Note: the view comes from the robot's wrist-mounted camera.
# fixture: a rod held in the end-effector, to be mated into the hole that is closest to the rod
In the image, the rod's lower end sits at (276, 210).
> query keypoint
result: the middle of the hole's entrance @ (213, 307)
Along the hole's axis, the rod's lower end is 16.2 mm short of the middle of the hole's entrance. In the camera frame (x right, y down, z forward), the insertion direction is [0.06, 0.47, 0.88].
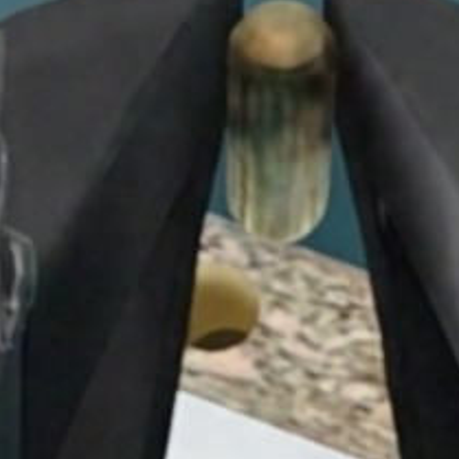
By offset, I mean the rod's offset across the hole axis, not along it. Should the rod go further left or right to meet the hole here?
left
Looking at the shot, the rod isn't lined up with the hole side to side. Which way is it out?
Right
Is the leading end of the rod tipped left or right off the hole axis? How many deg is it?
left, 6°
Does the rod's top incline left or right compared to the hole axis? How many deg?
right, 6°
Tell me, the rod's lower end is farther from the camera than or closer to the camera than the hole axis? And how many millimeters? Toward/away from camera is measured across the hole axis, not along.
farther, 1.1 mm
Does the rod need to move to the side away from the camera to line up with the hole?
No
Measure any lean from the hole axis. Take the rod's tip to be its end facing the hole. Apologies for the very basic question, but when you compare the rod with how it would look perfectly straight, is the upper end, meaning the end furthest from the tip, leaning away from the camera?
Yes
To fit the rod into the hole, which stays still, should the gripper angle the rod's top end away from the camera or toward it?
Angle the top end 8 degrees toward the camera.
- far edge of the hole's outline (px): (205, 263)
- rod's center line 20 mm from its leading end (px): (281, 69)
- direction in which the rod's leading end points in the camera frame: [-0.01, 0.60, 0.80]
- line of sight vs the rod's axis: 30°
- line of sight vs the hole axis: 20°
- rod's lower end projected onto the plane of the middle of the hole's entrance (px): (286, 280)
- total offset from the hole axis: 6.7 mm
